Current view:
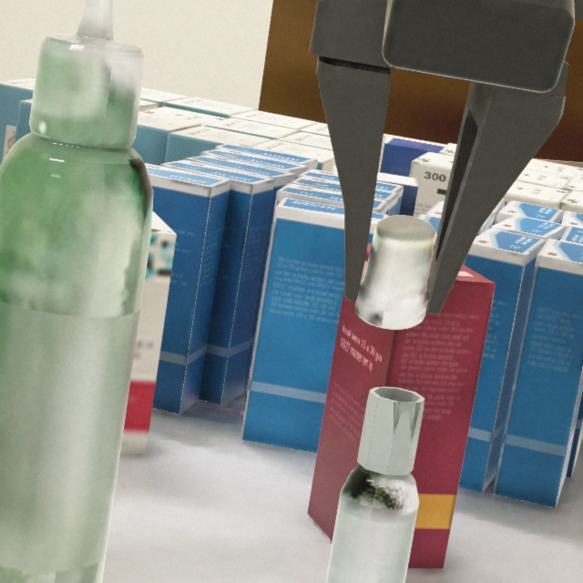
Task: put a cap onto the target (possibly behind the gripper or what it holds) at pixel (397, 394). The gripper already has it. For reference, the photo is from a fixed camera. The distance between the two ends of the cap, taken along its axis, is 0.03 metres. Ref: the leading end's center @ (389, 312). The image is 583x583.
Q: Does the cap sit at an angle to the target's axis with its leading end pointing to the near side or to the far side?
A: Far side
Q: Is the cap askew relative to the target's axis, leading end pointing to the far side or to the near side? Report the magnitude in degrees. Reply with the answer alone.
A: 18 deg to the far side
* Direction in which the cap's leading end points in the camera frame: [-0.13, 0.85, 0.50]
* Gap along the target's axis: 25.3 mm
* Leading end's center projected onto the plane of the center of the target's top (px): (376, 391)
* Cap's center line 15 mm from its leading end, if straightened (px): (398, 265)
